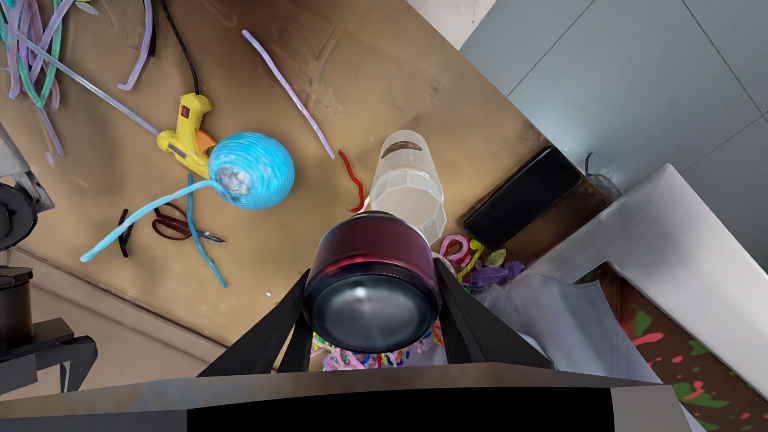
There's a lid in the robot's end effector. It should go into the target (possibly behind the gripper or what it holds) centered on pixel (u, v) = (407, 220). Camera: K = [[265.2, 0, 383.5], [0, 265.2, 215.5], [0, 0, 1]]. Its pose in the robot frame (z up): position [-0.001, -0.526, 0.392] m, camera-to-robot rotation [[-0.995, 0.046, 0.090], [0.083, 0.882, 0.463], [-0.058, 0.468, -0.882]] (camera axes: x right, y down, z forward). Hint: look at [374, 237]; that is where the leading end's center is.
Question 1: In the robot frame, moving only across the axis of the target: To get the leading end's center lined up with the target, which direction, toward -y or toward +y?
+y
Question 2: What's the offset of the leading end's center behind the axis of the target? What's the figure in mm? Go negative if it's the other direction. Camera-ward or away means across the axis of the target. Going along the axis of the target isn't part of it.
-3.1
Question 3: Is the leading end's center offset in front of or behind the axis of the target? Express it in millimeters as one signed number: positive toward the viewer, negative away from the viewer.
3.1
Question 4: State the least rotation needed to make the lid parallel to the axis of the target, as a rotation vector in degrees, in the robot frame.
[4, 4, 0]
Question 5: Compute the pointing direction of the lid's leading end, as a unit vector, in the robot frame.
[0.06, -0.06, -1.00]
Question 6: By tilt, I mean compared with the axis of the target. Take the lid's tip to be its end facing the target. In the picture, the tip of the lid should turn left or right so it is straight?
right
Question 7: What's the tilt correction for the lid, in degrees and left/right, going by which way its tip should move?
3.9° right
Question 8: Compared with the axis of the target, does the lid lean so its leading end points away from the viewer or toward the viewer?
Toward
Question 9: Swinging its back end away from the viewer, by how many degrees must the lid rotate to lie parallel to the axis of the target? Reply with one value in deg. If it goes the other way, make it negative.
-3.1
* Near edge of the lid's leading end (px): [375, 208]
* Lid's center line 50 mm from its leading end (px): [372, 293]
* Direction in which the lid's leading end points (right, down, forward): [-0.01, -0.52, 0.86]
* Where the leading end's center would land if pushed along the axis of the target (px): [378, 215]
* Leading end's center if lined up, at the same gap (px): [408, 243]
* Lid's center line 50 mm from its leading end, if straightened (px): [366, 289]
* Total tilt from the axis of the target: 5.0°
